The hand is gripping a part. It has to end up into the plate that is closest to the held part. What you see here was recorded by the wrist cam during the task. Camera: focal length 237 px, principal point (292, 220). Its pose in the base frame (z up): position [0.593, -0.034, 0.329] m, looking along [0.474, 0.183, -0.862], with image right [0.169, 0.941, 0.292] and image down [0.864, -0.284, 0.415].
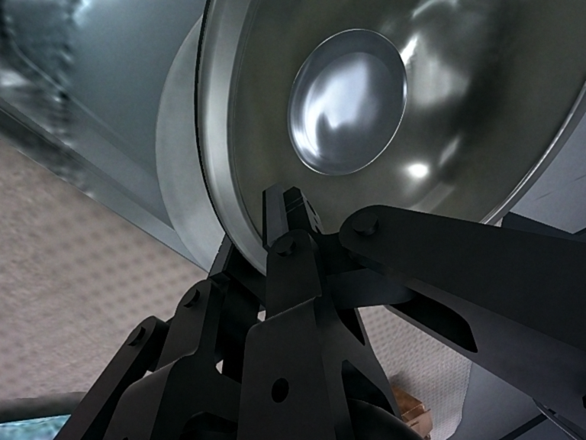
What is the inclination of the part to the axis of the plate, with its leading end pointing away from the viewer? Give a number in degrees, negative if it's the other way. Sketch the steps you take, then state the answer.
Leading end at (348, 112)
50 mm back along its center line: (428, 142)
If it were straight, that would be at (431, 117)
The difference has a component of 9.1 px away from the viewer
At about 2.45 px/mm, that's 9.1 / 2.45 = 3.7 mm
Its back end leans asin(3.7 / 50) = 4° that way, so its leading end points toward the viewer
Answer: -4
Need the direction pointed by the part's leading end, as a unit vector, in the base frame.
[-0.15, -0.01, -0.99]
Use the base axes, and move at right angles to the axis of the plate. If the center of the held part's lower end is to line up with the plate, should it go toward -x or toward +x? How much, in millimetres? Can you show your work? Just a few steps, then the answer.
Move toward the bottom of the picture ≈ 31.2 mm, along [0.89, -0.46, 0.00]
Move away from the viewer ≈ 11.8 mm, along [0.46, 0.89, 0.00]
x: 31.2 × 0.89 + 11.8 × 0.46 = 33.2 mm
Answer: 33.2 mm +x
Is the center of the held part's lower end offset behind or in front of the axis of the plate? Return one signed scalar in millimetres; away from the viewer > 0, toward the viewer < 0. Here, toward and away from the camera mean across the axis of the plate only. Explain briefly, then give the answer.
Leading end at (348, 112), plate at (340, 177)
Gap along the axis ≈ 6.1 mm
Pushed straight in, it lands at (342, 112)
Its miss has a component of 19.3 px toward the viewer
Scale that way ≈ 1.64 px/mm
Offset = 19.3 / 1.64 = 11.8 mm
Answer: -11.8
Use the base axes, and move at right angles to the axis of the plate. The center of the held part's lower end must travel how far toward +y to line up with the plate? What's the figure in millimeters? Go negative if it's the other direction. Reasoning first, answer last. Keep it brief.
Move toward the bottom of the picture ≈ 31.2 mm, along [0.89, -0.46, 0.00]
Move away from the viewer ≈ 11.8 mm, along [0.46, 0.89, 0.00]
y: 31.2 × -0.46 + 11.8 × 0.89 = -3.8 mm
Answer: -3.8
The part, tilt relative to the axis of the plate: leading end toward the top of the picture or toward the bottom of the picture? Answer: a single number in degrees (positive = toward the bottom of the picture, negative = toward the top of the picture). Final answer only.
-8
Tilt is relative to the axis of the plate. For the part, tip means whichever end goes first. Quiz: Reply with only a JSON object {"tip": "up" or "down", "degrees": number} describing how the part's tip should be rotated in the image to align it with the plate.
{"tip": "down", "degrees": 8}
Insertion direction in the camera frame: [-0.29, -0.41, 0.86]
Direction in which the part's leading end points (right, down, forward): [-0.32, -0.54, 0.78]
